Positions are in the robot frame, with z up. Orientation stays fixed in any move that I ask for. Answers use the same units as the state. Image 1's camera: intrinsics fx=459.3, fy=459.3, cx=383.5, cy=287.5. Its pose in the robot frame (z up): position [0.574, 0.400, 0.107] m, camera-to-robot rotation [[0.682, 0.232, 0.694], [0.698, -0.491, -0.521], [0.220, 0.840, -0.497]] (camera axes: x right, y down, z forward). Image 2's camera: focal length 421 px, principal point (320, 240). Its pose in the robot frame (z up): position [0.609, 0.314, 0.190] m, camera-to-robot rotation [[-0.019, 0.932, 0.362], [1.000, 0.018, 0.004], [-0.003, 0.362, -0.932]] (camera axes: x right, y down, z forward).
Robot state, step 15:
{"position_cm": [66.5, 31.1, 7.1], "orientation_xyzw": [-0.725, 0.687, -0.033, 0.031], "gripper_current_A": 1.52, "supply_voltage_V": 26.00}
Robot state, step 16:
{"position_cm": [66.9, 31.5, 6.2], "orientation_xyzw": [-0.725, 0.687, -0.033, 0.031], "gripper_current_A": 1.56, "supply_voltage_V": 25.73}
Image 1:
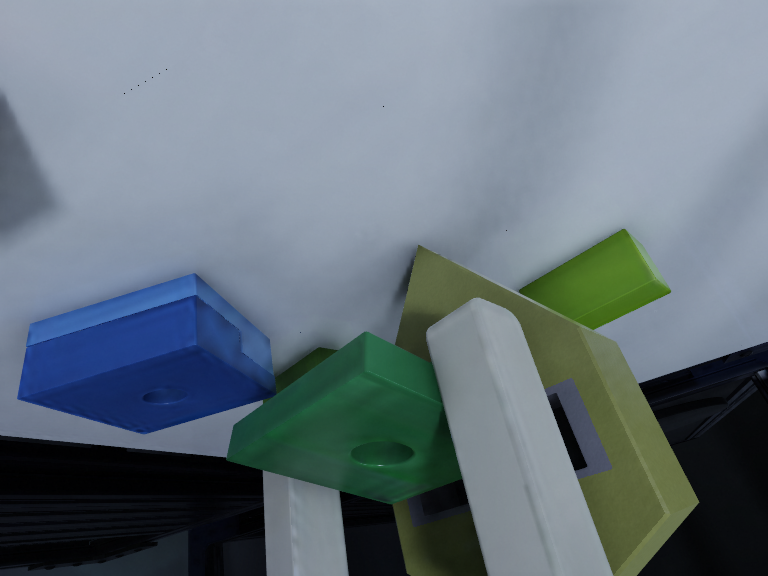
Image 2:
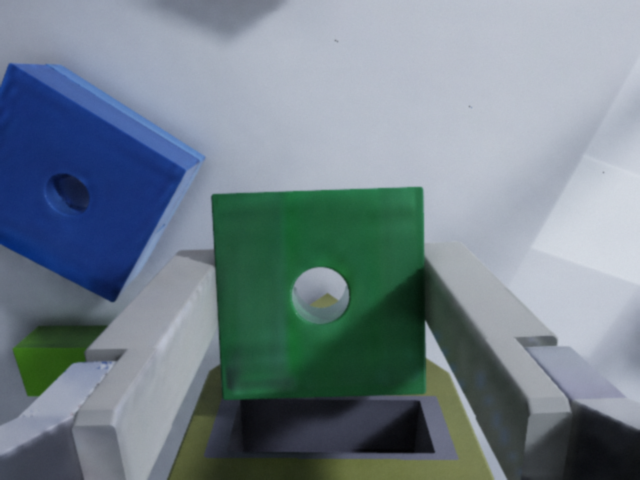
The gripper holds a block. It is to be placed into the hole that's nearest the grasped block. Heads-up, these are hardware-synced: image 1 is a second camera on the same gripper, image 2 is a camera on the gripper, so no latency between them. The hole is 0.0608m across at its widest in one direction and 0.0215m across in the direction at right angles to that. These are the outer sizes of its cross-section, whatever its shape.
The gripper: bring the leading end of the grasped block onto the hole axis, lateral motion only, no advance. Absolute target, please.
[66.9, 31.7, 6.6]
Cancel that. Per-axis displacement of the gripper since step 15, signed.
[0.4, 0.4, -0.9]
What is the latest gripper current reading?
1.56 A
